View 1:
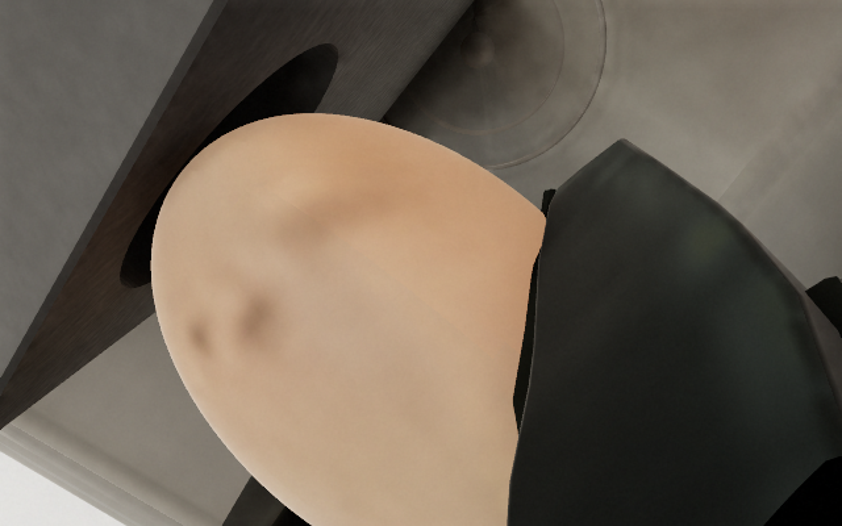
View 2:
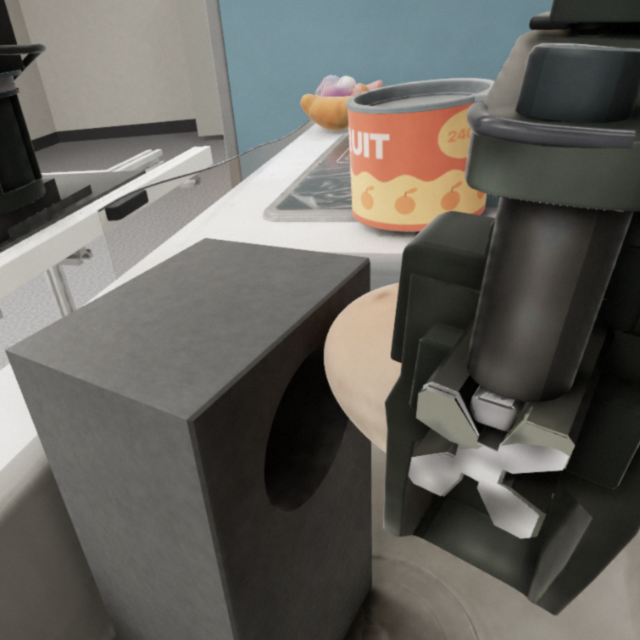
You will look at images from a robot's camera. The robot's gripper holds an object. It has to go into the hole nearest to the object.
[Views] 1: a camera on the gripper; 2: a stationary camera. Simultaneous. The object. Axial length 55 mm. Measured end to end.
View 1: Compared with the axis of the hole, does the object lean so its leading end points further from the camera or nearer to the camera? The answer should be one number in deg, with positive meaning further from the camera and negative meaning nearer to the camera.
-8
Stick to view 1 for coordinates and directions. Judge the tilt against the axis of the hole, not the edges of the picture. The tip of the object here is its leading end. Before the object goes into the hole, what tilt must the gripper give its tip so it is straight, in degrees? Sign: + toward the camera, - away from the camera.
-8°
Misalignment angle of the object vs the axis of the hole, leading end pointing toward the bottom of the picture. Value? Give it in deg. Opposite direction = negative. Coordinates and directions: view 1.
0
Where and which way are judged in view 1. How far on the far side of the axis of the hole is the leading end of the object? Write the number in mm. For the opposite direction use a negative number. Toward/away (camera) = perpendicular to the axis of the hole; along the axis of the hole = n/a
-20.1
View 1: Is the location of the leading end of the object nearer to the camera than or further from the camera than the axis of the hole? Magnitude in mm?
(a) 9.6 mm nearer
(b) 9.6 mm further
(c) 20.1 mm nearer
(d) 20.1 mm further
c
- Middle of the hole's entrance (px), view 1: [235, 170]
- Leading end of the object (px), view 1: [190, 163]
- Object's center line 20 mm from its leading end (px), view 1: [359, 308]
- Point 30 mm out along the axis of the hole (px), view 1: [424, 333]
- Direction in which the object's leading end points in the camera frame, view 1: [-0.72, -0.65, -0.23]
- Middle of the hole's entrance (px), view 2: [313, 426]
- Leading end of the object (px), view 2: [334, 332]
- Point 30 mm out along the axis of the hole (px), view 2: [464, 476]
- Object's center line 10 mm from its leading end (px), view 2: [379, 350]
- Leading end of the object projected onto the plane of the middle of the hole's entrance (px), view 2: [329, 331]
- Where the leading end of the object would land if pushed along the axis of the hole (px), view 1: [180, 155]
